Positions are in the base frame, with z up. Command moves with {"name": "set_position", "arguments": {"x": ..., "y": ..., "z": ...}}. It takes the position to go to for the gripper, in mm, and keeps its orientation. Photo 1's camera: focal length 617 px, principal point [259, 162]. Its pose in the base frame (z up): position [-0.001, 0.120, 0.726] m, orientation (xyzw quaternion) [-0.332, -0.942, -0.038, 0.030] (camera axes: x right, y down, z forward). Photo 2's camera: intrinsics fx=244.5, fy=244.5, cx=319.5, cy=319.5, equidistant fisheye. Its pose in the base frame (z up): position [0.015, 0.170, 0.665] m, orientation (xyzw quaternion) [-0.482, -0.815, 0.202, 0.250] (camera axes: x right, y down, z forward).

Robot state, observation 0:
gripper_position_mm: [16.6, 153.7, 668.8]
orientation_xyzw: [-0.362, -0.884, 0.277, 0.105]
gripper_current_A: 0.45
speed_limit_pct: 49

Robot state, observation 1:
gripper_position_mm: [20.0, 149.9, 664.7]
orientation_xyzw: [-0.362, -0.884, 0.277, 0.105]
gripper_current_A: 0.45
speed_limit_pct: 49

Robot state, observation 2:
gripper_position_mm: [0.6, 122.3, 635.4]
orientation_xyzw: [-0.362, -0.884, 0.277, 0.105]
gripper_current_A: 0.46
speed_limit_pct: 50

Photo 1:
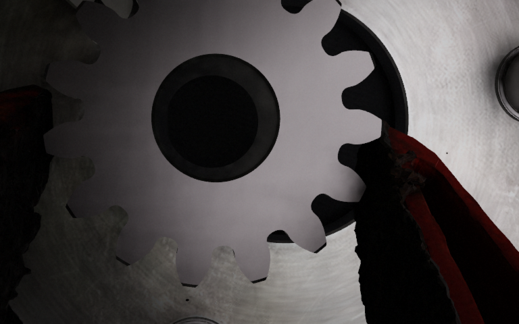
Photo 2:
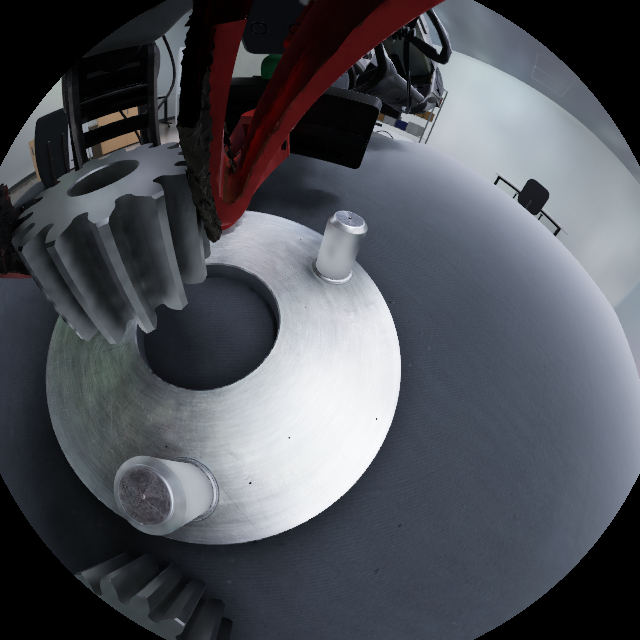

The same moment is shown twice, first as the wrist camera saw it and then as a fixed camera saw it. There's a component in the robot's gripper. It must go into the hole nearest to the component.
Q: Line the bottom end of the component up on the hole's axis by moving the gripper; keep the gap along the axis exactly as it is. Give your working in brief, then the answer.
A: Now at [0.6, 122.3, 635.4]
Move by [-12.8, 9.4, 0.0]
x: 0.6 - 12.8 = -12.2
y: 122.3 + 9.4 = 131.7
z: 635.4 + 0.0 = 635.4
Final answer: {"name": "set_position", "arguments": {"x": -12.2, "y": 131.7, "z": 635.4}}

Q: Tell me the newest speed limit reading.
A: 50%
